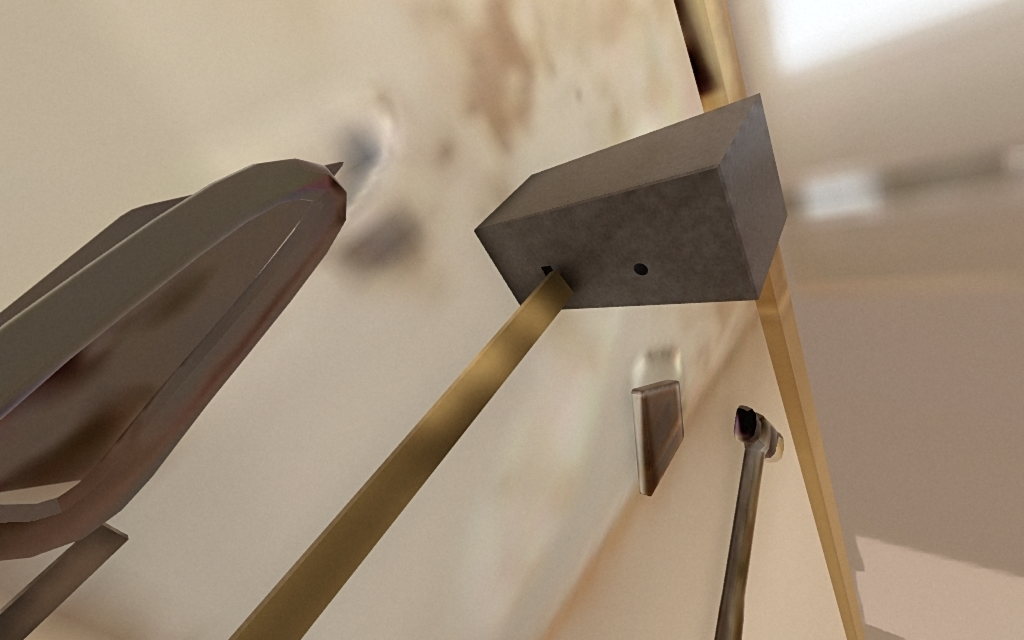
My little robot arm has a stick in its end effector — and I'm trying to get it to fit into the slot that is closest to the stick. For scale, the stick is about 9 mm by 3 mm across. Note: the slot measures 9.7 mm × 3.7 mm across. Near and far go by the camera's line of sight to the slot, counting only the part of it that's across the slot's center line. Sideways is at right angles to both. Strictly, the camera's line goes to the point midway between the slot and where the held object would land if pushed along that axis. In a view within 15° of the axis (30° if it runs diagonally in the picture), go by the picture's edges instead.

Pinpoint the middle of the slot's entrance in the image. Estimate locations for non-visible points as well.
[552, 279]
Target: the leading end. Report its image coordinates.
[562, 282]
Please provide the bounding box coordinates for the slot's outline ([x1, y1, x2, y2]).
[540, 265, 564, 292]
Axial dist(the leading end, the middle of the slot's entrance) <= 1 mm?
Yes
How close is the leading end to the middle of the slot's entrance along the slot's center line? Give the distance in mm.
0.4 mm
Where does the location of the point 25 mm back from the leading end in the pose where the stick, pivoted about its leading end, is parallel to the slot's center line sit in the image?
[517, 341]
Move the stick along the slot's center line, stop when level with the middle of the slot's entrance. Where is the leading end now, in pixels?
[562, 282]
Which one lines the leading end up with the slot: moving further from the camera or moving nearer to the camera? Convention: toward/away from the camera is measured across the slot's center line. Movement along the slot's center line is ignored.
Further
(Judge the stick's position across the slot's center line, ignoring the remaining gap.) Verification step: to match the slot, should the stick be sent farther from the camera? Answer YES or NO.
YES
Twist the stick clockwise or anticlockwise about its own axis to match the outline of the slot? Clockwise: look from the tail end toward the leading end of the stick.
Clockwise
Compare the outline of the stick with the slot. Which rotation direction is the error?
Counterclockwise
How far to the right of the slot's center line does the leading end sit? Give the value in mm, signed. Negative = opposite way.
+2.8
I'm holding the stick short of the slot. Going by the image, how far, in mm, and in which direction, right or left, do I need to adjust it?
2.8 mm, left
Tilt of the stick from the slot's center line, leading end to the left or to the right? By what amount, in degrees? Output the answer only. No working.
2.1° right
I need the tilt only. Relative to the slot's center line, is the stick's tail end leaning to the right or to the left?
Left
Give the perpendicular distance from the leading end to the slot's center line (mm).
3.3
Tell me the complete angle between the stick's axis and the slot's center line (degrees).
2.2
